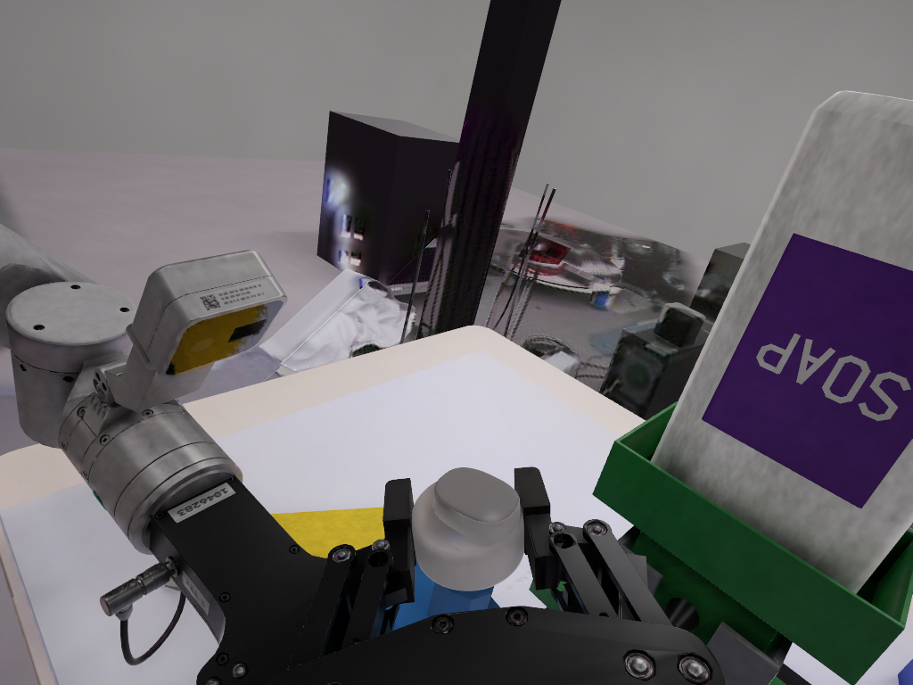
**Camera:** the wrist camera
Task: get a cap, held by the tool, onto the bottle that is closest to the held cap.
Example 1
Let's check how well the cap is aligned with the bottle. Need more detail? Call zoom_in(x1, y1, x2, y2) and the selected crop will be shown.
zoom_in(380, 450, 550, 620)
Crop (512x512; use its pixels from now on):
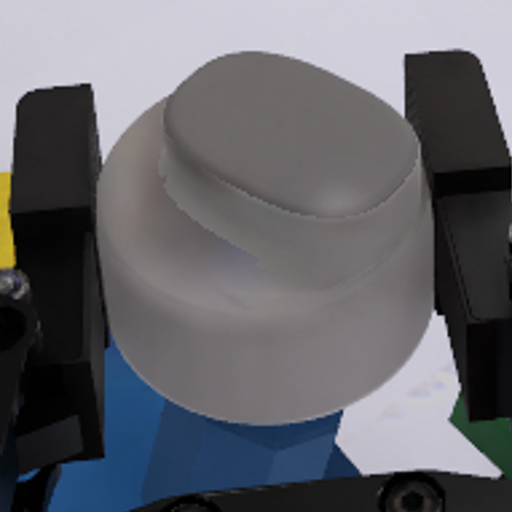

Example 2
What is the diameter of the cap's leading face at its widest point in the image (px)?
330

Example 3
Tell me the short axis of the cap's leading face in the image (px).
265

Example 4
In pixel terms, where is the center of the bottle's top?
[266, 369]

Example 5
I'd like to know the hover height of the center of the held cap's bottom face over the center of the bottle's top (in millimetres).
5

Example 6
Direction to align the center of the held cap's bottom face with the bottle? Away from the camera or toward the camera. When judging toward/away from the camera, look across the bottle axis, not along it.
toward

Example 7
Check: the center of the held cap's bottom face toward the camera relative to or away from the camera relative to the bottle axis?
away

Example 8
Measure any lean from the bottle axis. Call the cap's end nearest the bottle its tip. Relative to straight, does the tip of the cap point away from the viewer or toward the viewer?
away

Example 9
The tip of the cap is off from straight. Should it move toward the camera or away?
toward

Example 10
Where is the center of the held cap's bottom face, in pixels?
[269, 283]

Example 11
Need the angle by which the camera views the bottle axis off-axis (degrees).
42

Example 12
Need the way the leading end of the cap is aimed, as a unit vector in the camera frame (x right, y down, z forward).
[0.07, 0.88, 0.47]

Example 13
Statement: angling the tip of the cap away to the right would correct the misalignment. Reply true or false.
false

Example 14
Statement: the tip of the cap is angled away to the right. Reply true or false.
true

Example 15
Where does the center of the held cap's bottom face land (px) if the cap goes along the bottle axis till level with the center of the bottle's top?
[259, 317]

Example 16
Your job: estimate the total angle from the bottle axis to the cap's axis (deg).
15
